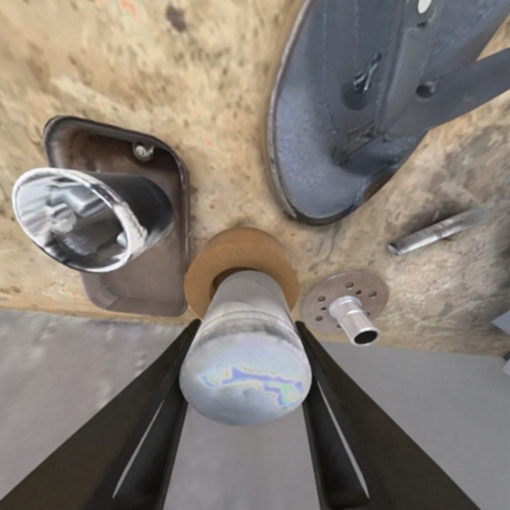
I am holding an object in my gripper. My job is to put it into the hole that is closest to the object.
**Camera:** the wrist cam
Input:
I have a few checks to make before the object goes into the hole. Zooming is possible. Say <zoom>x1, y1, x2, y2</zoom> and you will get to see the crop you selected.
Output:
<zoom>110, 250, 330, 470</zoom>
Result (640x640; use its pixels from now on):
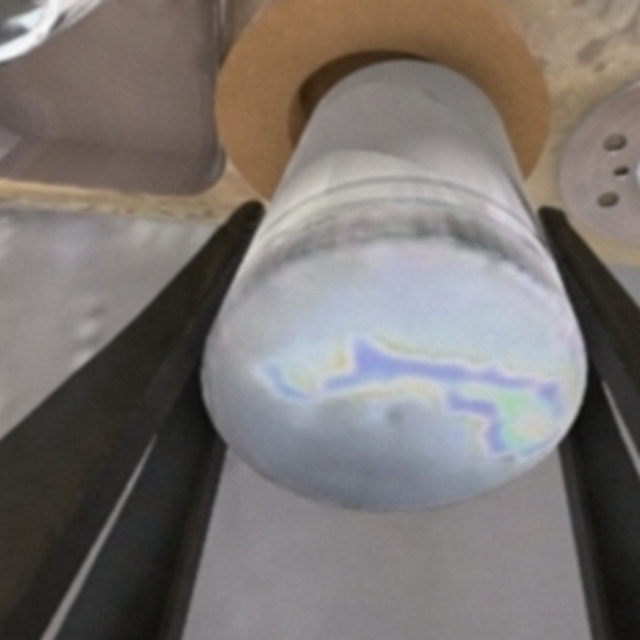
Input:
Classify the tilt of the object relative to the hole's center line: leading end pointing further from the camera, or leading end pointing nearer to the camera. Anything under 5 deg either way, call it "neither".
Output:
further
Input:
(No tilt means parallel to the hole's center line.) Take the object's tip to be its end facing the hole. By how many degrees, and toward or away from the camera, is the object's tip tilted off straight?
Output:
10 degrees, away from the camera.
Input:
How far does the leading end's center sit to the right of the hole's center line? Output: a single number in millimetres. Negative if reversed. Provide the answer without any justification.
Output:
7
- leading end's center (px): [405, 155]
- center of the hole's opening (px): [384, 133]
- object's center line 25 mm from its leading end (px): [404, 220]
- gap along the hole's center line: 10 mm
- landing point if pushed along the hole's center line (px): [406, 132]
